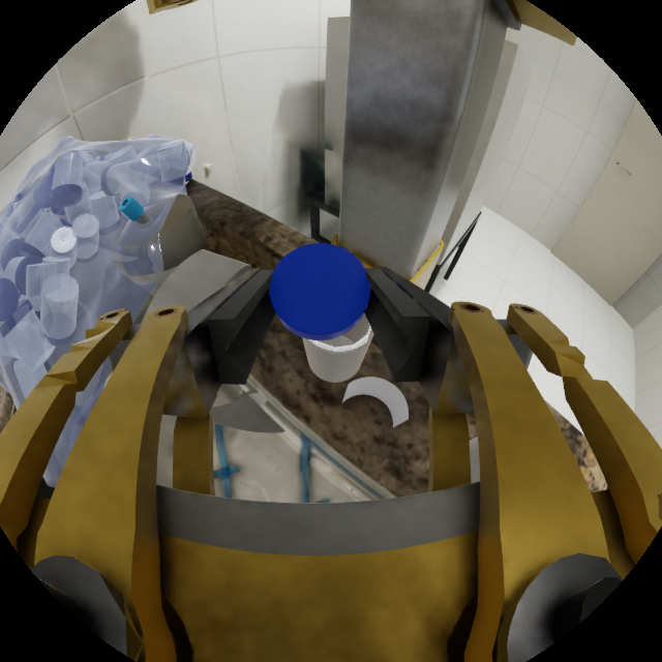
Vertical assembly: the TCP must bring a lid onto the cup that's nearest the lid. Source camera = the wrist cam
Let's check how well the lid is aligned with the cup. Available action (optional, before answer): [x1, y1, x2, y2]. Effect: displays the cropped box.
[210, 230, 400, 420]
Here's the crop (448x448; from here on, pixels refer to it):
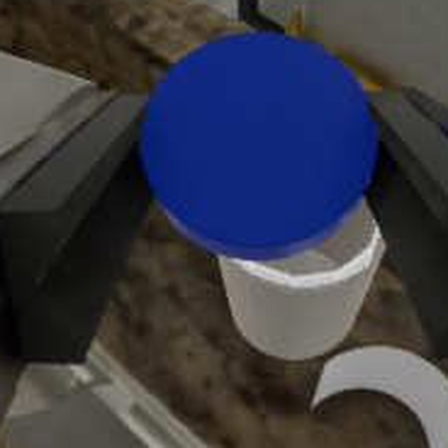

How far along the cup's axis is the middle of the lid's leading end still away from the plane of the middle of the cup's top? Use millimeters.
22.0 mm

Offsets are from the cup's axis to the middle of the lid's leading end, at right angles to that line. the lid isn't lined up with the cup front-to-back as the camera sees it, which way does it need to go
back, away from the camera

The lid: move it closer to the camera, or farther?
Farther

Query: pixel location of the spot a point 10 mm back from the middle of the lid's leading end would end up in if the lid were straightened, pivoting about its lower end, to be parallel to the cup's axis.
x=258, y=119

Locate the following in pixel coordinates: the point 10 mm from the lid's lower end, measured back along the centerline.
x=258, y=130

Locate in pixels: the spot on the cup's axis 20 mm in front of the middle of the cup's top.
x=306, y=153

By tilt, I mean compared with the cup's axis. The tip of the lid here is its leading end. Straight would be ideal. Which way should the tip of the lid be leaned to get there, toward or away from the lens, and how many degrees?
Toward the lens, 15°

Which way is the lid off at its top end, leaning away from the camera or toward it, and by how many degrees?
Toward the camera, 15°

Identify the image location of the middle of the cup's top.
x=301, y=205

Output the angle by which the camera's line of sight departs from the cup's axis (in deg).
33°

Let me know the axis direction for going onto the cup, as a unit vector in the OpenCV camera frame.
[-0.02, 0.50, 0.87]

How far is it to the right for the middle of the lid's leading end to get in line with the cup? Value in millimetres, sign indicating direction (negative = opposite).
+9.7

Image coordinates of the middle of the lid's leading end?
x=259, y=151

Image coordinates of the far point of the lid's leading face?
x=264, y=55

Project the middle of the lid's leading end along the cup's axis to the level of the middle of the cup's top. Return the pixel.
x=260, y=209
